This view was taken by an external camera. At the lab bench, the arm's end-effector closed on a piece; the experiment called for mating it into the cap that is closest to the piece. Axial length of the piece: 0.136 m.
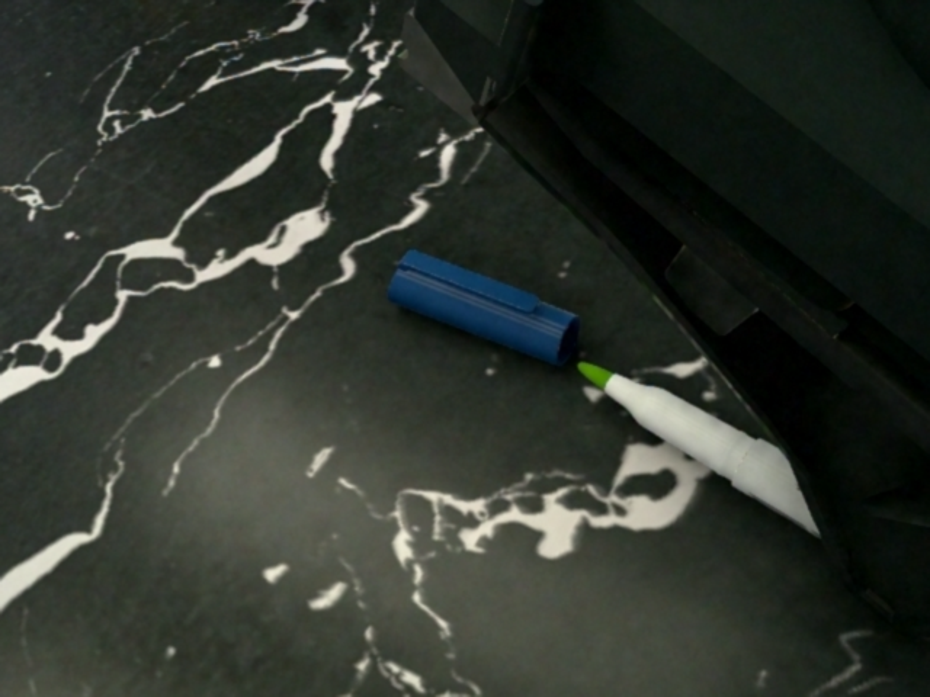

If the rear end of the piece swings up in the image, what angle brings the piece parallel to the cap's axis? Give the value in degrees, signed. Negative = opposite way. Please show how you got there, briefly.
Leading end at (578, 364)
30 mm back along its center line: (712, 441)
If it were straight, that would be at (724, 421)
The difference has a component of 23.0 px down in the image
At about 5.42 px/mm, that's 23.0 / 5.42 = 4.2 mm
Its rear end leans asin(4.2 / 30) = 8° that way, so its leading end points up in the image
Answer: 8
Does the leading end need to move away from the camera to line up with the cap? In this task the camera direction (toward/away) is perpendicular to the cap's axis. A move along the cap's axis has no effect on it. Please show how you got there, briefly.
Leading end at (578, 364), cap at (568, 341)
Gap along the axis ≈ 4.5 mm
Pushed straight in, it lands at (558, 356)
Its miss has a component of 4.2 px towards the camera
Scale that way ≈ 1.44 px/mm
Offset = 4.2 / 1.44 = 2.9 mm
Answer: Yes
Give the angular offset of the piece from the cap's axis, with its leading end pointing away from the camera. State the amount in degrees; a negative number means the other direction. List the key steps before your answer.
If it were straight, the piece would be seen about 74° from end-on
It's seen about 70° from end-on
Its rear end leans 74 - 70 = 4° towards the camera, so its leading end points away from the camera
Answer: 4
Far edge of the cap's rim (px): (574, 343)
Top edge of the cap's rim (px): (577, 319)
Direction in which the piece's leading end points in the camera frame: [-0.76, -0.47, 0.45]
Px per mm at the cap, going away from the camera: 1.4
